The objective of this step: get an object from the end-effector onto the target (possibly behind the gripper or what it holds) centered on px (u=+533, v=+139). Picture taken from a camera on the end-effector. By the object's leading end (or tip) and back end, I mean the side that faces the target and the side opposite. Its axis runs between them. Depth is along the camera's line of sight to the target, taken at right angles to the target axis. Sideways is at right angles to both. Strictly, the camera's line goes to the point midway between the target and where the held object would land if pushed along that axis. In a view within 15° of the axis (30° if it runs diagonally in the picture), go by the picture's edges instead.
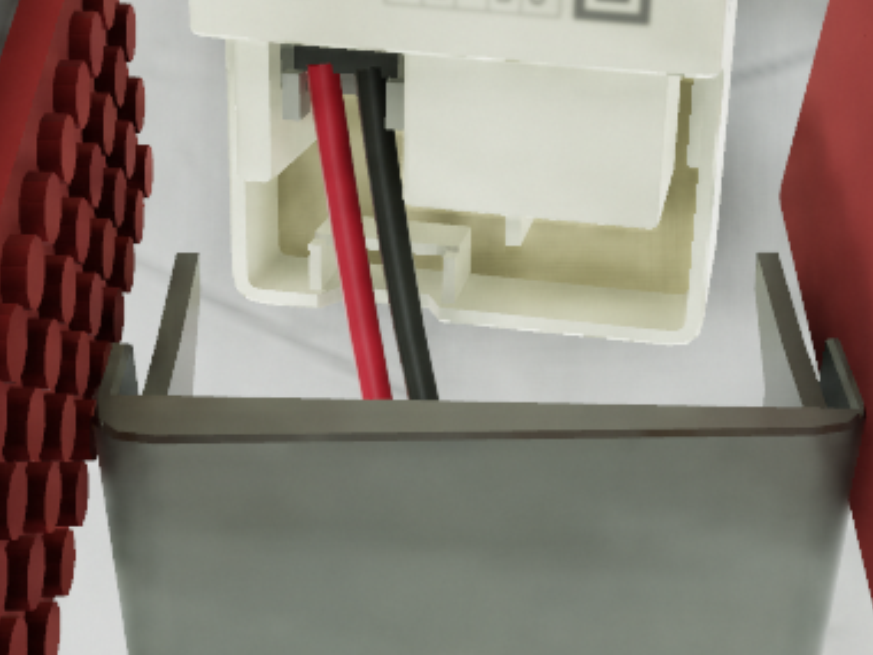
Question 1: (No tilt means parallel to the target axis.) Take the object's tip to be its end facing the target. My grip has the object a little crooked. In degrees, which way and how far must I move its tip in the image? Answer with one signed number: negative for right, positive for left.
-16°
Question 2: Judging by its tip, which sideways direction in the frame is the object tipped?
Left
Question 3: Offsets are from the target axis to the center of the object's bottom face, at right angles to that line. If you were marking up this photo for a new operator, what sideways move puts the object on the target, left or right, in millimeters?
Left, 5.0 mm
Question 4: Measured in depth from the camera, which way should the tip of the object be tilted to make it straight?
Away from the camera
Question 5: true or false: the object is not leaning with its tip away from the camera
true
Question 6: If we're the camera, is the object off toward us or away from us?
away from us
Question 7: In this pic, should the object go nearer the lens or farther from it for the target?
Nearer
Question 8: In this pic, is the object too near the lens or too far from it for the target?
Too far
